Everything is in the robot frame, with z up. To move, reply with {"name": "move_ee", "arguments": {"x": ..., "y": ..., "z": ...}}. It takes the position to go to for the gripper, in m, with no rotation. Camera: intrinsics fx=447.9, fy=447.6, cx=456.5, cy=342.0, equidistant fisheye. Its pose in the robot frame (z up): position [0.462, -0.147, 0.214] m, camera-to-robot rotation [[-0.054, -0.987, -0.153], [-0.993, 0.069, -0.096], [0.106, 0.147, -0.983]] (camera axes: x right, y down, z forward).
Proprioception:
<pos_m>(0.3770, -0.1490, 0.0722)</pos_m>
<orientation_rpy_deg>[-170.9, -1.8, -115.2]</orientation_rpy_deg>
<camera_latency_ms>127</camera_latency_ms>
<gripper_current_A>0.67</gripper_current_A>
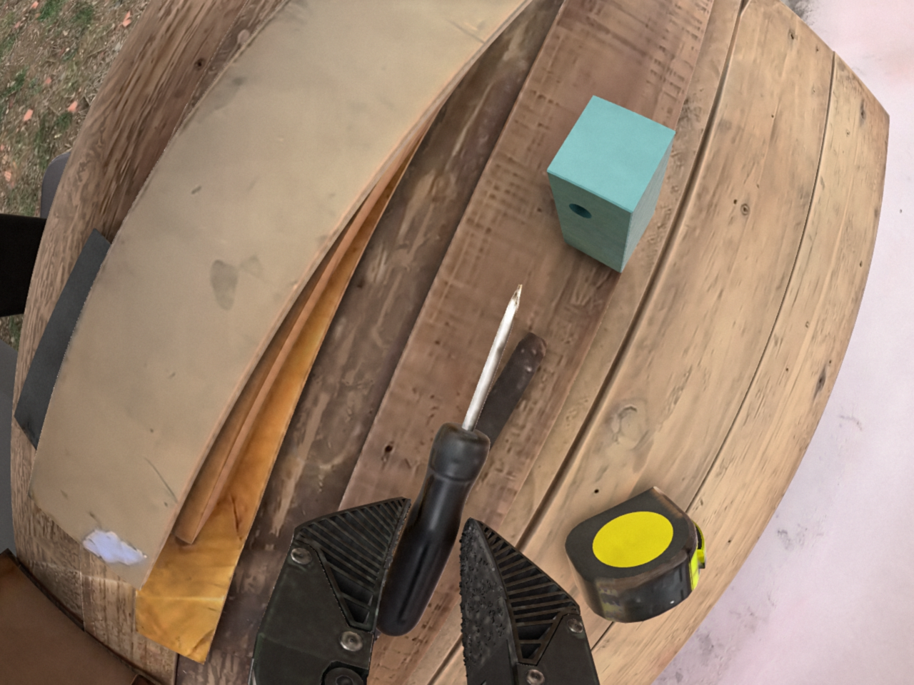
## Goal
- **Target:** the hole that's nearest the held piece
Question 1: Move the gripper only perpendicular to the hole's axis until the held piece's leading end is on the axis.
{"name": "move_ee", "arguments": {"x": 0.3742, "y": -0.1530, "z": 0.0713}}
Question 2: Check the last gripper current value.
0.67 A
